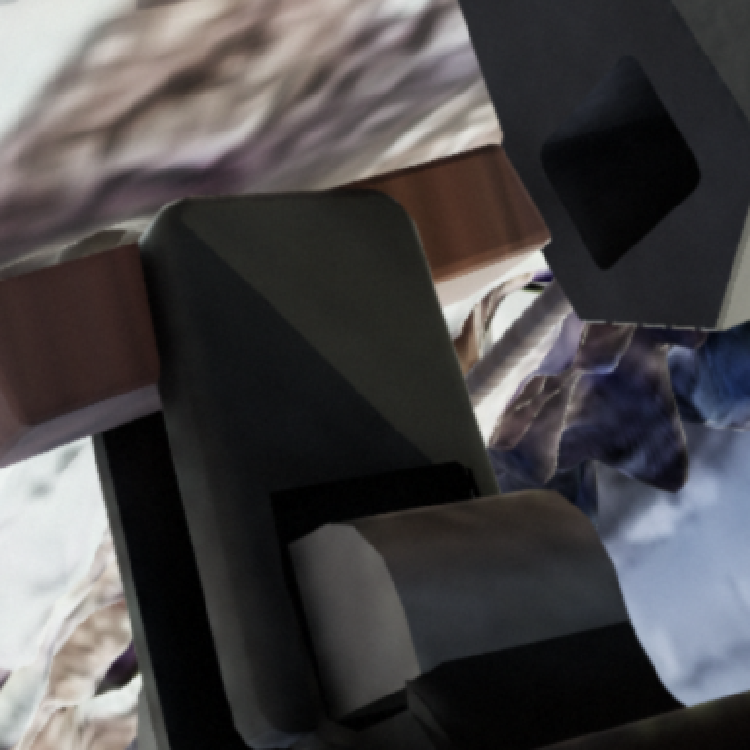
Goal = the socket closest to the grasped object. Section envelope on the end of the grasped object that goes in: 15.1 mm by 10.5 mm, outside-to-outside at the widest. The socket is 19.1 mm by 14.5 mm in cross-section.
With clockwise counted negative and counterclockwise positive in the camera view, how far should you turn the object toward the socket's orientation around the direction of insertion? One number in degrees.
+7°
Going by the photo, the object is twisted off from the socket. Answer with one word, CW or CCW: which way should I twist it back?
CCW
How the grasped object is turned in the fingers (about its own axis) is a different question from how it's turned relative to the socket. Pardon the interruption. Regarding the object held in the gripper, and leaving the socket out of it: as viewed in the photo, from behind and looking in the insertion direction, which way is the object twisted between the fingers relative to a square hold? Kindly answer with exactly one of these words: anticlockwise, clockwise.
clockwise
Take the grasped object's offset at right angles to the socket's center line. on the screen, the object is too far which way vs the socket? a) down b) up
a
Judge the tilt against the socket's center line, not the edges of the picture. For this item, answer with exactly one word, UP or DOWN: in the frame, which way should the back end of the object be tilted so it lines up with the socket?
UP
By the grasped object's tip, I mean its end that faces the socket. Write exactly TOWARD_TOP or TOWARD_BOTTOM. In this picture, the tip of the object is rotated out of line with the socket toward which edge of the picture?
TOWARD_TOP
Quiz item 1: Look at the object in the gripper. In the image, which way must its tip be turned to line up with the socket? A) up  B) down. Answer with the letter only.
B
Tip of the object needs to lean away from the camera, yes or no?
No
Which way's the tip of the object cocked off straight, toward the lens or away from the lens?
Away
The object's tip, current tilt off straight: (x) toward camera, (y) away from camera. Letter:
y
